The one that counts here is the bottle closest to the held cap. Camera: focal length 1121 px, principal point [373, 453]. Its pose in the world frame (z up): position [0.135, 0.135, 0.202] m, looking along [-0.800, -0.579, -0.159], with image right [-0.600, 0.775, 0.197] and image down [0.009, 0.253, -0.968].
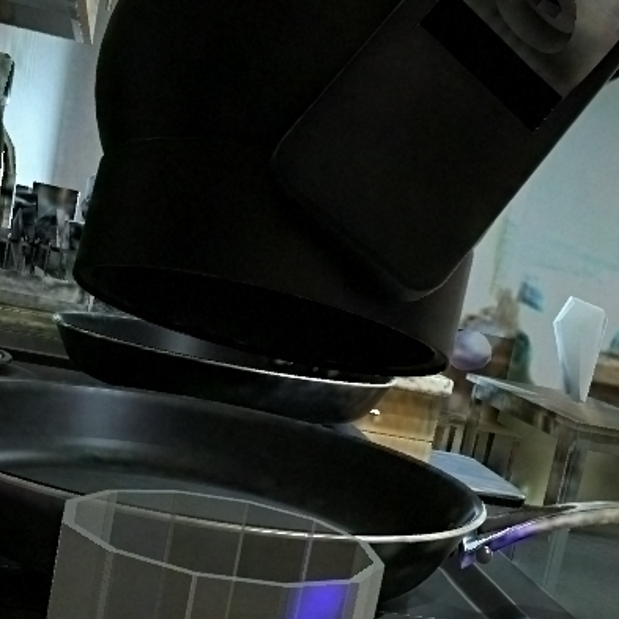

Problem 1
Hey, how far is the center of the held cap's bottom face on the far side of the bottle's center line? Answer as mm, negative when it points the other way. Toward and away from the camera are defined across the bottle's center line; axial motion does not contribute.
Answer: -0.3

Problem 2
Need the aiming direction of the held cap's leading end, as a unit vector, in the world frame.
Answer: [0.21, 0.13, -0.97]

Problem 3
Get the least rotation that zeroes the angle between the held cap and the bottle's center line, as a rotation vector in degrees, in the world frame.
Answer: [-8, 12, 0]

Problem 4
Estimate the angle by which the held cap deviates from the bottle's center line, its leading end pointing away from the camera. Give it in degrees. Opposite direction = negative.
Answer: -14

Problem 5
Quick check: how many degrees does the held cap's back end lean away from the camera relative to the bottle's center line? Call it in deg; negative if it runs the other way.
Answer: 14

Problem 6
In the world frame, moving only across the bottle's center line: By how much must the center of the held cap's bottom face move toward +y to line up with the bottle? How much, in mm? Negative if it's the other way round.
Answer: -0.3

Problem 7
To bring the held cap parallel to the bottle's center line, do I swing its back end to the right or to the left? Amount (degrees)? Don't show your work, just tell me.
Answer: 3° left

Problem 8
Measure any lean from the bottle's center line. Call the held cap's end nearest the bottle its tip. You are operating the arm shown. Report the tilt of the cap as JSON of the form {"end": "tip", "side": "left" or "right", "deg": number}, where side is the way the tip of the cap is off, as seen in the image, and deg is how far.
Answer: {"end": "tip", "side": "left", "deg": 3}
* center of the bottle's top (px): [225, 532]
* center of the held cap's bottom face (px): [263, 327]
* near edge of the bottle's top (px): [216, 579]
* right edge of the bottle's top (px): [382, 559]
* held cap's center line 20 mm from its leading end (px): [298, 174]
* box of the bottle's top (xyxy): [62, 489, 381, 586]
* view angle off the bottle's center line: 76°
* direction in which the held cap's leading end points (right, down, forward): [-0.21, 0.97, -0.09]
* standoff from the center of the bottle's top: 26.6 mm
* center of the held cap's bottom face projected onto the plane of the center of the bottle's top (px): [225, 533]
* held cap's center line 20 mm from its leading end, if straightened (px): [293, 164]
